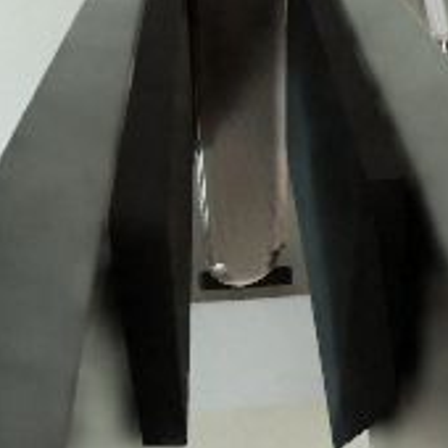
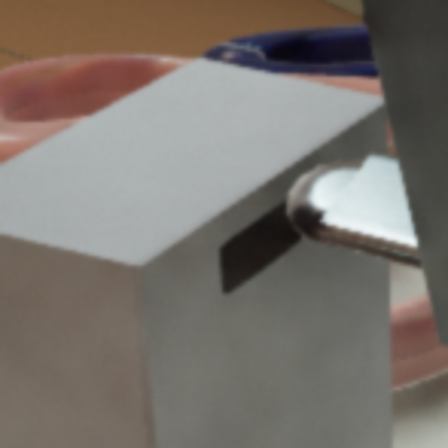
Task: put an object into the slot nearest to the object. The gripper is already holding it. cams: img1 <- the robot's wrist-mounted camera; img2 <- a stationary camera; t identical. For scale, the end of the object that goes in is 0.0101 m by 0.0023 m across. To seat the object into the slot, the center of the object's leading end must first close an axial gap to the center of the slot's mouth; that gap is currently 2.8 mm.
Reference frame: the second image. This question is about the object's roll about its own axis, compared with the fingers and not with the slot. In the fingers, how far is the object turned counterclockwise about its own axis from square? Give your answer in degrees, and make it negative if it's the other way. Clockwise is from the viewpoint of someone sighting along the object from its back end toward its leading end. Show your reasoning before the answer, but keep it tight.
Across its leading end, its midline runs from (291, 177) to (295, 194)
Square in the fingers, that would run from (293, 176) to (293, 196)
So it's rolled about 18° counterclockwise
Answer: 18

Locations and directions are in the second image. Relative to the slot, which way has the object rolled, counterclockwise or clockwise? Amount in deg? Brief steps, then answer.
Across its leading end, its midline runs from (291, 177) to (295, 194)
Matched to the slot, that would run from (293, 176) to (294, 196)
So it's rolled about 17° counterclockwise
Answer: Counterclockwise, 17°

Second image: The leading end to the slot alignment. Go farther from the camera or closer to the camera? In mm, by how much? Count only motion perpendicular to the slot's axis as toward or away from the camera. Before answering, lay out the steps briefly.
The second image: leading end at (293, 186), slot at (263, 242)
The first image: leading end at (246, 284), slot at (246, 278)
Let g be the gap along the axis, d the offset away from the second image's camera, and s the offset downward in the second image
s ≈ -4.9 mm
In the second image it looks 1.3 mm out along the axis: 0.88 g + 0.47 d + 0.01 s = 1.3
In the first image it looks 0.0 mm across the axis (right is positive): -0.9 d + 0.43 s = 0.0
Solving: g = 2.8 mm, d = -2.3 mm
Answer: Farther, 2.3 mm
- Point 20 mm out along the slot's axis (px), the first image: (241, 138)
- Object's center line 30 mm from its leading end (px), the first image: (233, 46)
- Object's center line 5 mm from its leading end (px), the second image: (352, 199)
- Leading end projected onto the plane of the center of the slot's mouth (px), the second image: (261, 179)
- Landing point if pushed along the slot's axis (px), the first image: (247, 302)

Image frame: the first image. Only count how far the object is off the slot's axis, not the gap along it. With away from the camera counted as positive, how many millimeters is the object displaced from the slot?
-5.4 mm
